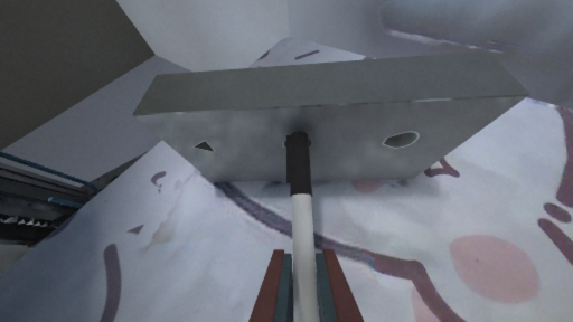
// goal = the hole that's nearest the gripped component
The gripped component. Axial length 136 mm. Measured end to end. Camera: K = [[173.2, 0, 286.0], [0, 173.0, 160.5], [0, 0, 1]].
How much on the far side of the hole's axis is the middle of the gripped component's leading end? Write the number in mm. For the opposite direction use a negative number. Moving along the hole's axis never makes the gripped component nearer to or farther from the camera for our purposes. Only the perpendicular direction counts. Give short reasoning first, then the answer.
Leading end at [297, 135], hole at [297, 143]
Gap along the axis ≈ 1.9 mm
Pushed straight in, it lands at [297, 132]
Its miss has a component of 11.2 px toward the camera
Scale that way ≈ 1.02 px/mm
Offset = 11.2 / 1.02 = 11.0 mm
=> -11.0

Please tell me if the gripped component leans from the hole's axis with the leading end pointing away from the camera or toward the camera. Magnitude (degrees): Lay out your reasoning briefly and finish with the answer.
If it were straight, the gripped component would be seen about 52° from end-on
It's seen about 58° from end-on
Its back end leans 58 - 52 = 6° away from the camera, so its leading end points toward the camera
=> toward, 6°

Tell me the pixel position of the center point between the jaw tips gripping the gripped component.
[304, 279]

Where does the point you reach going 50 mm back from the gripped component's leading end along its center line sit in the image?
[300, 232]

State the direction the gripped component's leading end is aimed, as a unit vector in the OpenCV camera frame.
[0.00, -0.92, 0.39]

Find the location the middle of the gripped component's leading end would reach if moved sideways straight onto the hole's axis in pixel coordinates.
[297, 146]

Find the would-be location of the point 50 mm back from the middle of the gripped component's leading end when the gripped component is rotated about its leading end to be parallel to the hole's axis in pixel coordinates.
[298, 231]
